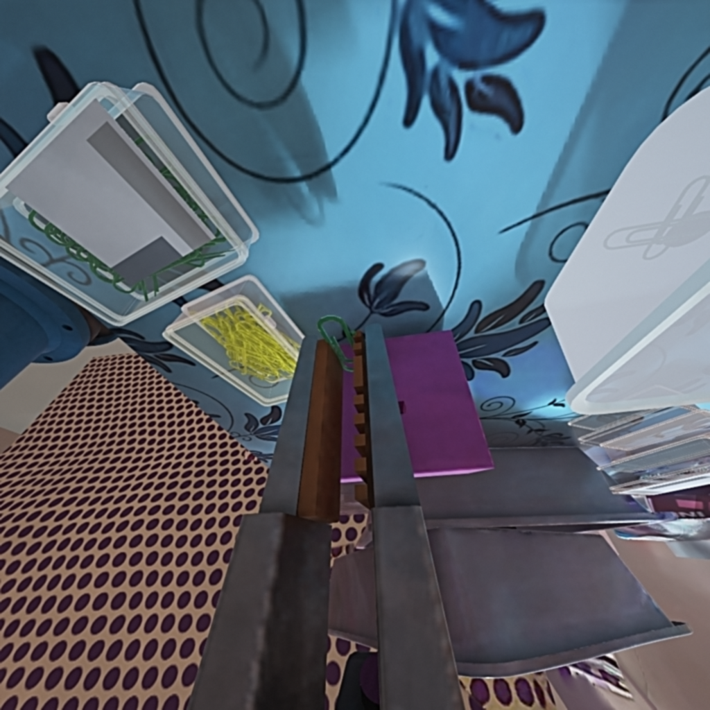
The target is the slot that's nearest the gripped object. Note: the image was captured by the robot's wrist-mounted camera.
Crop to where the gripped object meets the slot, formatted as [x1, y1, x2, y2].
[300, 300, 430, 430]
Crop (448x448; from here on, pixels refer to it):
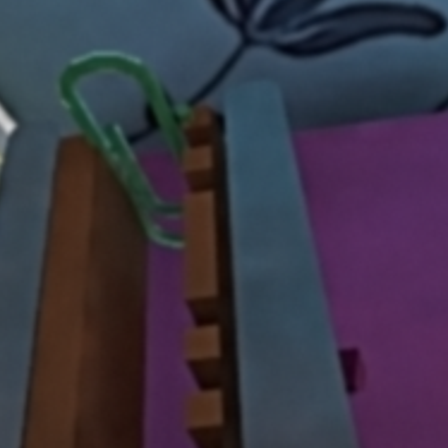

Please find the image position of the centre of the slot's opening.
x=315, y=373

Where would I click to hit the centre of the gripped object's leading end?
x=197, y=242

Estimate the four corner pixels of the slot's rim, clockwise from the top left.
x=263, y=357, x=362, y=347, x=369, y=389, x=267, y=400

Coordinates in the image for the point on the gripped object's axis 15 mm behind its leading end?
x=158, y=165

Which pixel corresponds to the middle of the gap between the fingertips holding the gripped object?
x=165, y=176

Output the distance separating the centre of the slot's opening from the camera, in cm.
10.6 cm

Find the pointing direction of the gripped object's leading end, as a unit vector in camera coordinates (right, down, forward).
[0.21, 0.46, 0.86]

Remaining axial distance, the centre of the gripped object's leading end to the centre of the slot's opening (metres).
0.0322 m

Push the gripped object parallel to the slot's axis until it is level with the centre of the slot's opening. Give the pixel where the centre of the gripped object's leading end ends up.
x=235, y=349

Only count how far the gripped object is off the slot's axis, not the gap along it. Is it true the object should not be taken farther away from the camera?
Yes

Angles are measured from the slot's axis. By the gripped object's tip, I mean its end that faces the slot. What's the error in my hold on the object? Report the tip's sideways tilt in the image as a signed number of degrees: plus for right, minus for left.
3°

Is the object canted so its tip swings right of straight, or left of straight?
Right

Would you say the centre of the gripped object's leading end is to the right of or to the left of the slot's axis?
Left

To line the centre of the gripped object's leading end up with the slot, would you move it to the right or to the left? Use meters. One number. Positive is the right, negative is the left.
0.0091

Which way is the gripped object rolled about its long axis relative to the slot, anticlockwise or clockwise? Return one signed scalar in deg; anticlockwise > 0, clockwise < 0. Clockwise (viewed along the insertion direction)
-1

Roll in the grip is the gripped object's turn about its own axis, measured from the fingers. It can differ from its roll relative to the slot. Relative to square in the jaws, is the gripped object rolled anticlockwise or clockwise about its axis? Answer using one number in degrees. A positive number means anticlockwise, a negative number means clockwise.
-1
